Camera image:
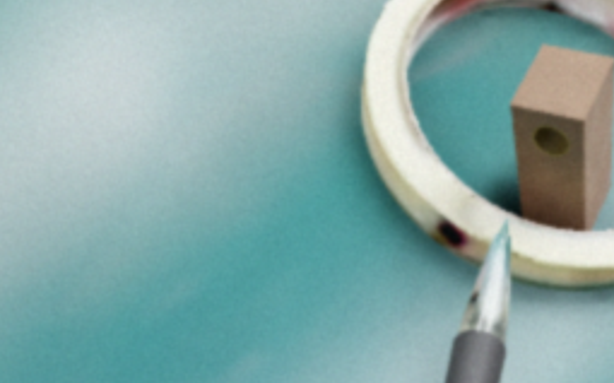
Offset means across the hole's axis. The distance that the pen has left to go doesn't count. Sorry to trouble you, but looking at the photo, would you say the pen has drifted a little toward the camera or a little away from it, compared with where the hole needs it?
toward
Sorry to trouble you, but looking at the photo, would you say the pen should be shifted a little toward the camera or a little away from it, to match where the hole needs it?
away
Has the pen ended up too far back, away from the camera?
No
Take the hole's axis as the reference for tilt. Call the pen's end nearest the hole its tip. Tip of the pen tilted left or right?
Left
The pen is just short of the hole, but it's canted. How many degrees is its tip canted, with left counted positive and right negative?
+13°
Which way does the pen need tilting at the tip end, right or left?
Right
